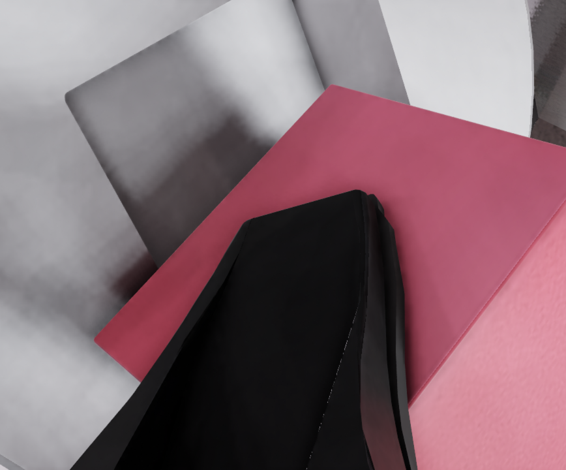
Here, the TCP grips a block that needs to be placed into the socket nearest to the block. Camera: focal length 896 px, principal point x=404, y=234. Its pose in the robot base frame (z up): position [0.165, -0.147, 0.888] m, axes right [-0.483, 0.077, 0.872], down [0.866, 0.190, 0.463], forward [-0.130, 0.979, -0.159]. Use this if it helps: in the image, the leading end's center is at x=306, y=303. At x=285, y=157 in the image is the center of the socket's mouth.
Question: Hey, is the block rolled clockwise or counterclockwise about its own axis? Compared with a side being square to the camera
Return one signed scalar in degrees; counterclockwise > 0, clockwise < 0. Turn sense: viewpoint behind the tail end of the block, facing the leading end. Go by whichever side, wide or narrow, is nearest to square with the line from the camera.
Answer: -15
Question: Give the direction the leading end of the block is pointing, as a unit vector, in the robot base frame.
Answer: [0.00, 0.59, -0.81]
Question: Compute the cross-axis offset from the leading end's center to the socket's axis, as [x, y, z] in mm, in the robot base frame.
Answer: [-21.7, -13.2, -9.4]
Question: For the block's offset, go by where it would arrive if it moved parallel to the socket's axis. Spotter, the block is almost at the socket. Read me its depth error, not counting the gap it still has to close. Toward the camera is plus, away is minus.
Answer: -13.5 mm
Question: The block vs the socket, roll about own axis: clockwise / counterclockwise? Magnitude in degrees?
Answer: 14° counterclockwise
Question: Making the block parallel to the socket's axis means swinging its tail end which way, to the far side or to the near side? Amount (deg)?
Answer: 1° to the far side
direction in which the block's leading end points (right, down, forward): [-0.66, -0.27, 0.71]
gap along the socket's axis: 7.3 mm
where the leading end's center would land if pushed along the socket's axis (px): x=284, y=291
